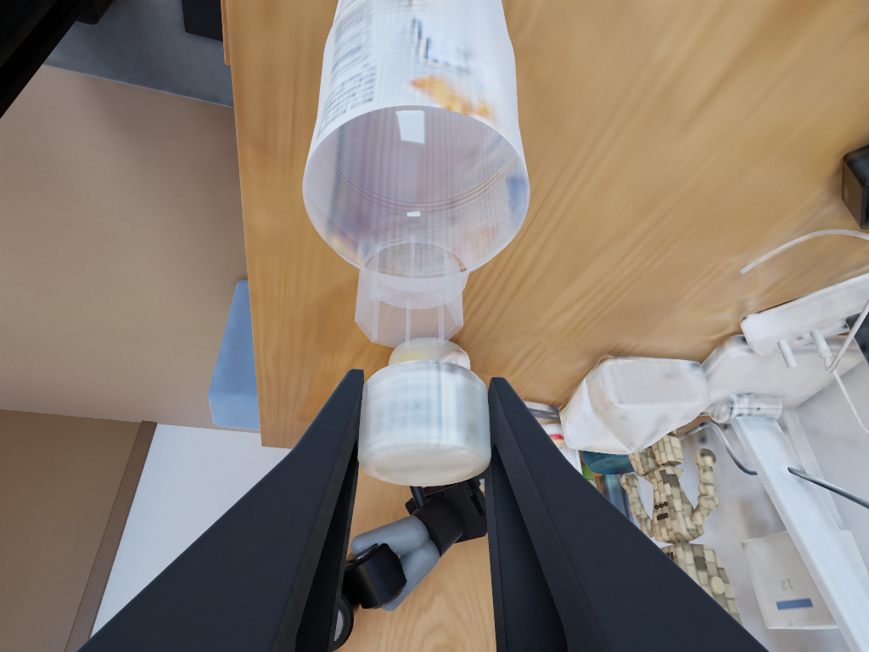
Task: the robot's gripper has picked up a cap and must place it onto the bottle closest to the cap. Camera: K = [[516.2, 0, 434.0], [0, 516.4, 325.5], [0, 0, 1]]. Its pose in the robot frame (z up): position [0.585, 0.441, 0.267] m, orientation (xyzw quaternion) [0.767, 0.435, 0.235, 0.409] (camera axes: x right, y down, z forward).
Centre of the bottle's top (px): [409, 323]
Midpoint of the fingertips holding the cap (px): [425, 390]
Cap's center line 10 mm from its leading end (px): [424, 427]
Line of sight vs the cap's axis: 62°
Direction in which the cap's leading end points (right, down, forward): [-0.02, -0.82, 0.57]
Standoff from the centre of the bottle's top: 8.8 mm
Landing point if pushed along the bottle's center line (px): [424, 355]
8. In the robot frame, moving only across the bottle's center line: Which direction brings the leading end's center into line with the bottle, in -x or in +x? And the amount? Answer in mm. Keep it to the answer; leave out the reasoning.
13.5 mm -x
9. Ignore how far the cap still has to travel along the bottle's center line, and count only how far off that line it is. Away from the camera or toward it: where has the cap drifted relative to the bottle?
Away from it
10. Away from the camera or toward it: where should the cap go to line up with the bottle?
Toward it
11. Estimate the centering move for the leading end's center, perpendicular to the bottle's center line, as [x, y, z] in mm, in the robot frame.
[-13.5, 4.3, 0.0]
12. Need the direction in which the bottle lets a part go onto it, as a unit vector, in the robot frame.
[0.00, 0.00, -1.00]
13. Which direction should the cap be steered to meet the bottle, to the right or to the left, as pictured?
It should be steered to the left.
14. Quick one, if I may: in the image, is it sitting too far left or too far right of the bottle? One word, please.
right
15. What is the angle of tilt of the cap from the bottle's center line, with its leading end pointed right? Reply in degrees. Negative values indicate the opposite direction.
-1
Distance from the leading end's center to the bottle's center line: 14.2 mm
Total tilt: 1°
